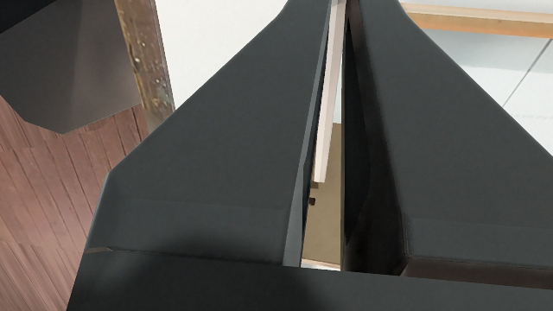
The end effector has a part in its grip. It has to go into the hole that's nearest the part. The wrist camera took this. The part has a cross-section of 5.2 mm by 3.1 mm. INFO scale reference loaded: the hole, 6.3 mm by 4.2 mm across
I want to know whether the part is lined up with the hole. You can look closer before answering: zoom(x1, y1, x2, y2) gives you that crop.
zoom(250, 160, 350, 260)
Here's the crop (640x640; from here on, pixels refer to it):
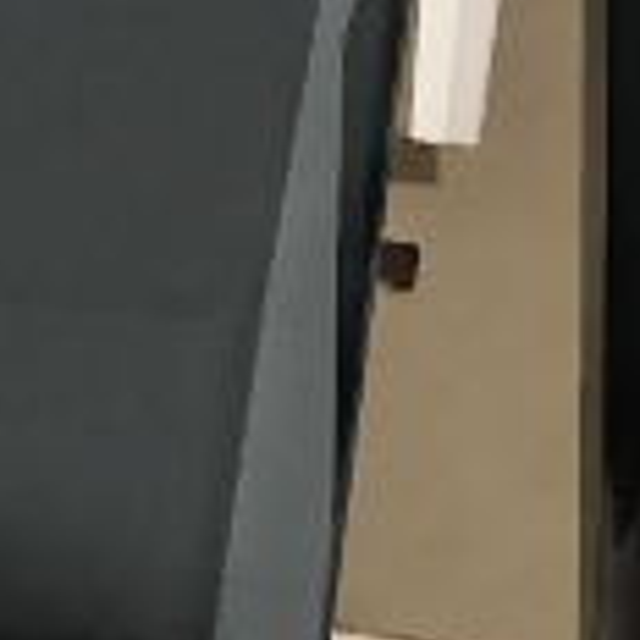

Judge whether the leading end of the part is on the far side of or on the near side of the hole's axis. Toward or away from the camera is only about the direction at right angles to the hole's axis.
Far side

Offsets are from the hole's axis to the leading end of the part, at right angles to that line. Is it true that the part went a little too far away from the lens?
Yes

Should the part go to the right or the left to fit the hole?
It should go to the left.

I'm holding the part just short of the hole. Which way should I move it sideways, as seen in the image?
Left.
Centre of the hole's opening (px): (379, 263)
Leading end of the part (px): (446, 125)
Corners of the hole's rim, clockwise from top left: (345, 233), (421, 244), (414, 294), (337, 282)
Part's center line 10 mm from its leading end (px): (451, 76)
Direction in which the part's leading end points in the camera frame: [0.05, 0.41, 0.91]
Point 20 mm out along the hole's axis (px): (385, 193)
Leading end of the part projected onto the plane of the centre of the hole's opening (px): (439, 179)
